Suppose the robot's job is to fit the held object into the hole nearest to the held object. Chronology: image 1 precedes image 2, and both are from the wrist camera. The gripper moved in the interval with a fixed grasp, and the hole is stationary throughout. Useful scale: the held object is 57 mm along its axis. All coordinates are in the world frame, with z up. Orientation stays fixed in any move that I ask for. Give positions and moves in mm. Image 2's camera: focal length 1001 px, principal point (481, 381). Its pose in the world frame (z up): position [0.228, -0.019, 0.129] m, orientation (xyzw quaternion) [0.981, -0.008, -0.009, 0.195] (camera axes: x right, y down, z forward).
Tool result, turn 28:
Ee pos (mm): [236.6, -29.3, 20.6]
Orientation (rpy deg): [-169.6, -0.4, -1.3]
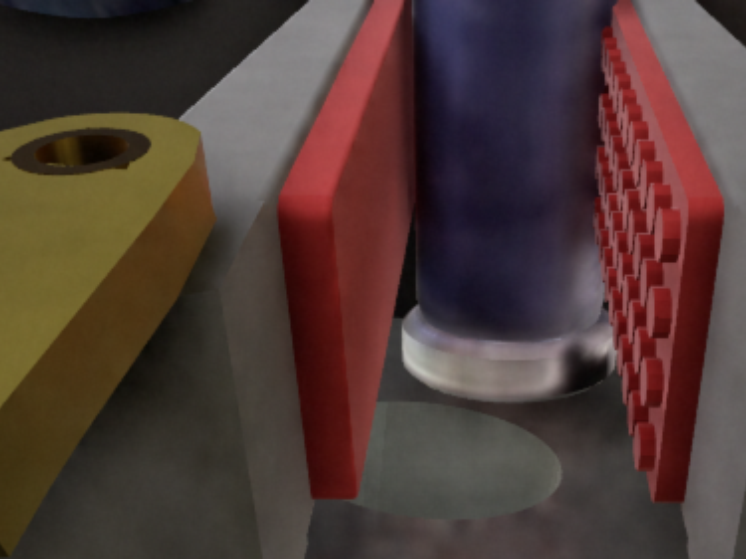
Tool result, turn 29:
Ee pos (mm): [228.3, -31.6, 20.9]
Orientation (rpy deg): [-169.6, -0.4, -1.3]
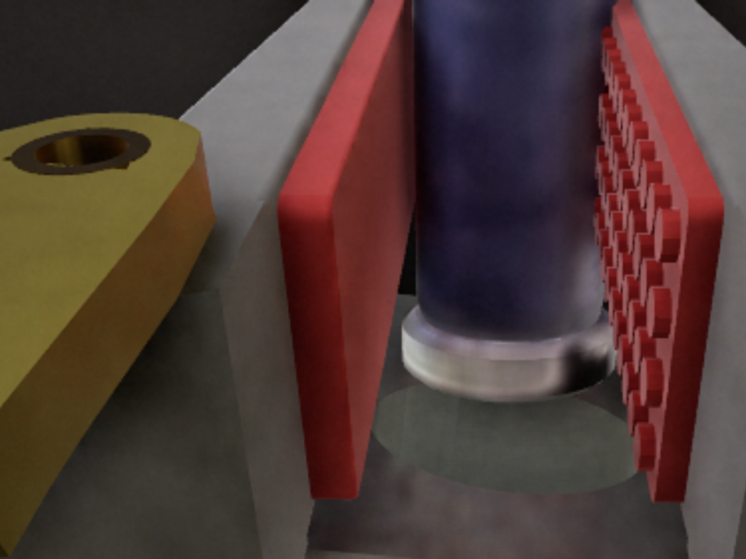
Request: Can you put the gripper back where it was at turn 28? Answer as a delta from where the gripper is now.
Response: [8.3, 2.3, -0.3]
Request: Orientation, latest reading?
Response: [-169.6, -0.4, -1.3]
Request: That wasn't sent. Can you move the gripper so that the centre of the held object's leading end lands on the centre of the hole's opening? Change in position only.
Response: [-0.2, -2.4, 12.0]
